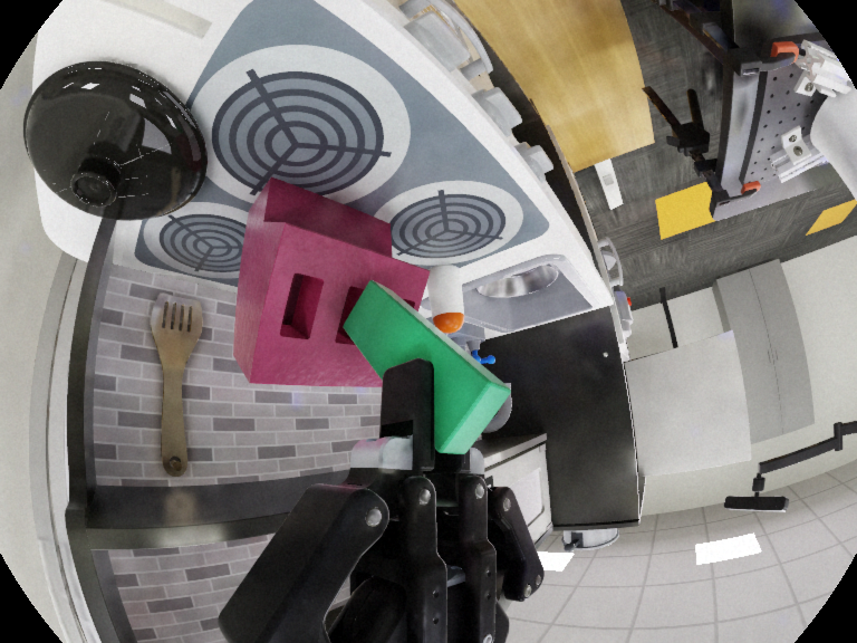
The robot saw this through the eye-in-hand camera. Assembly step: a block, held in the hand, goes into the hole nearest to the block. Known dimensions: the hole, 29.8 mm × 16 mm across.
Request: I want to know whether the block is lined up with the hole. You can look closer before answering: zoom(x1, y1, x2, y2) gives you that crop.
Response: zoom(270, 120, 590, 440)
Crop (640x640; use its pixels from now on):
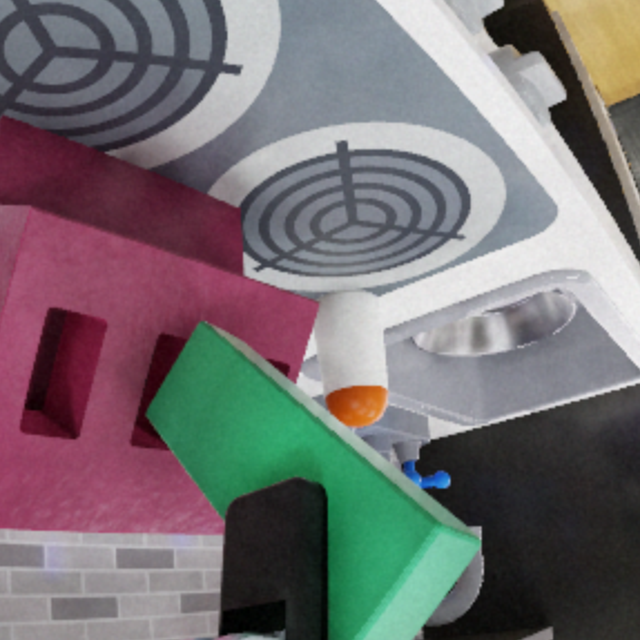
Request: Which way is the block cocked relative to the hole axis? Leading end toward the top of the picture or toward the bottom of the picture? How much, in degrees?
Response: up, 13 degrees
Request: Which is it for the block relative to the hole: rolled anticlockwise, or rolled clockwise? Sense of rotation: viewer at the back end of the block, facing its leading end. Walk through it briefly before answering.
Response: Across its leading end, its midline runs from (165, 423) to (222, 329)
Matched to the hole, that would run from (173, 425) to (213, 325)
So it's rolled about 11° clockwise
Answer: clockwise
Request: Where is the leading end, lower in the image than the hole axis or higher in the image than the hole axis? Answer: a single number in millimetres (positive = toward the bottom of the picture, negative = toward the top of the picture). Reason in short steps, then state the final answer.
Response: Leading end at (193, 376), hole at (169, 394)
Gap along the axis ≈ 3.7 mm
Pushed straight in, it lands at (185, 373)
Its miss has a component of 25.7 px toward the top of the picture
Scale that way ≈ 3.88 px/mm
Offset = 25.7 / 3.88 = 6.6 mm
Answer: -6.6
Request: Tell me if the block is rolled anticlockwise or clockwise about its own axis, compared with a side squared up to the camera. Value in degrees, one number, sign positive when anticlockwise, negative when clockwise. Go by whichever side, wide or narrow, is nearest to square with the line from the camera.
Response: 18
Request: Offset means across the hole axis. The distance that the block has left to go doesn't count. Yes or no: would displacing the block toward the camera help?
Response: Yes
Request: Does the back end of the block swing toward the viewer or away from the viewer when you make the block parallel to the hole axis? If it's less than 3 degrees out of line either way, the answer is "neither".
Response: away
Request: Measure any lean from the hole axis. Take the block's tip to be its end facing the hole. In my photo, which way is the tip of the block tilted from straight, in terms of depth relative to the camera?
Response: Away from the camera
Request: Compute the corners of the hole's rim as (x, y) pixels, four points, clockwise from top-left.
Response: (159, 331), (209, 344), (179, 451), (128, 446)
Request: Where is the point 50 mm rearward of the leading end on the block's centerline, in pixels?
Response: (290, 478)
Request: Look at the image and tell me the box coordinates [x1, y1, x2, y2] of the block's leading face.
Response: [142, 317, 243, 432]
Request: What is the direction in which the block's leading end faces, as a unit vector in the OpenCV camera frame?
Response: [-0.52, -0.43, 0.73]
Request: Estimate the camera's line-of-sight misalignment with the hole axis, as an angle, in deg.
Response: 35 degrees
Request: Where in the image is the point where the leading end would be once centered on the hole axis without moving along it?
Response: (176, 397)
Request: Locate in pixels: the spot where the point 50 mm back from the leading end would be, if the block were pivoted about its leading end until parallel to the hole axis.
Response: (329, 435)
